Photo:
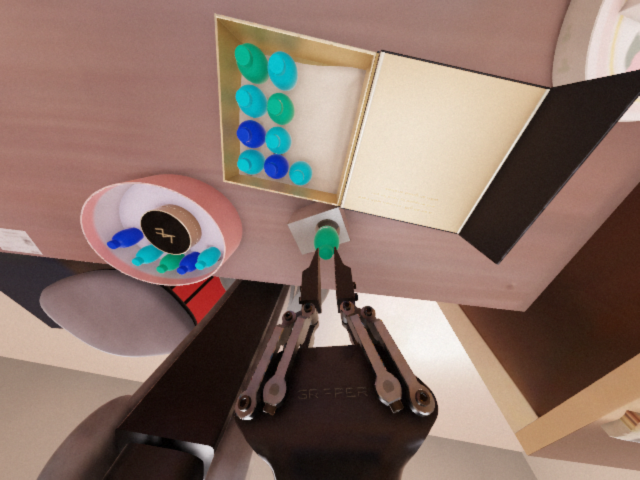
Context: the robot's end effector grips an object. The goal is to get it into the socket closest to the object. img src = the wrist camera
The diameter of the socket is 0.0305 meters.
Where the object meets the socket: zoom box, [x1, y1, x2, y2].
[270, 170, 370, 270]
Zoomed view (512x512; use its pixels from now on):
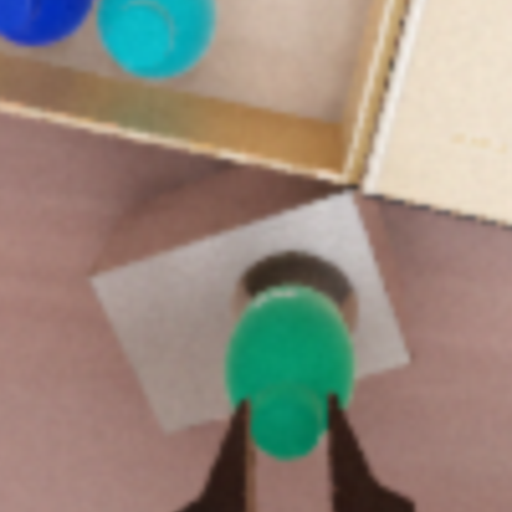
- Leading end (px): [292, 331]
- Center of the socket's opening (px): [294, 310]
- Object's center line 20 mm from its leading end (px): [289, 375]
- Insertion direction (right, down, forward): [0.08, -0.48, 0.87]

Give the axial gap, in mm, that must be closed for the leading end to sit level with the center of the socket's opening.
Hard to tell at this size: about 12 to 36 mm. A closer look would settle it.
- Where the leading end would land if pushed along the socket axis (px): [296, 295]

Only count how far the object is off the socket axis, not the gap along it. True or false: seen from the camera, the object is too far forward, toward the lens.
True

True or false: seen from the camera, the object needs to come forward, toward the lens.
False

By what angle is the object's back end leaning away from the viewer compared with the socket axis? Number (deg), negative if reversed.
-1

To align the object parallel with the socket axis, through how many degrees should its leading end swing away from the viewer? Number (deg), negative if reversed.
-1
